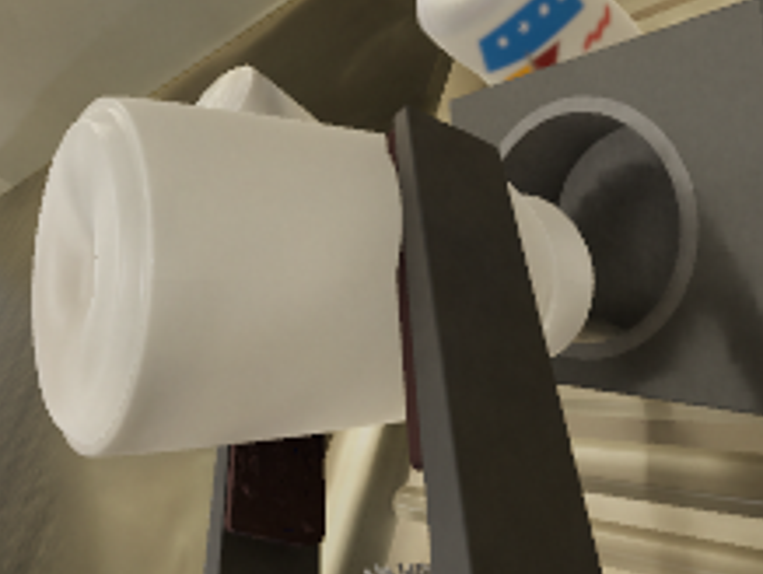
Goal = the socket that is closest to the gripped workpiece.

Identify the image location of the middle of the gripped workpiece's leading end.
(521, 277)

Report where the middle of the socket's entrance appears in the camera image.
(569, 226)

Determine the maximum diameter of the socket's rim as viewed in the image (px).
231

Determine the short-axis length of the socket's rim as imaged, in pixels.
194

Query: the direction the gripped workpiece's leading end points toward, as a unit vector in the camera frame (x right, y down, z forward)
[0.84, 0.08, 0.54]

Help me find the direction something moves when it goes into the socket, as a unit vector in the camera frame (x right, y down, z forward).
[0.88, 0.05, 0.48]

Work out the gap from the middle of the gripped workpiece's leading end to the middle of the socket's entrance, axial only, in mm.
16.9

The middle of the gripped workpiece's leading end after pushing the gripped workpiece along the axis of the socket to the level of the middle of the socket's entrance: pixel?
(573, 276)

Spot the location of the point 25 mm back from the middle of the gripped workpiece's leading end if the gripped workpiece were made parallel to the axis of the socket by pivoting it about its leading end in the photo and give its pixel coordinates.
(435, 279)

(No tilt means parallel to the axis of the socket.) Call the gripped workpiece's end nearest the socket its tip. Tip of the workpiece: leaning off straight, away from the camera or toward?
Away

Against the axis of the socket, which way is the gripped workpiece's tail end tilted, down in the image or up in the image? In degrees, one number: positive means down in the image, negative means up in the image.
-2

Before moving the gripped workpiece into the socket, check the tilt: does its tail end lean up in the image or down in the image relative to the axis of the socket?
Up
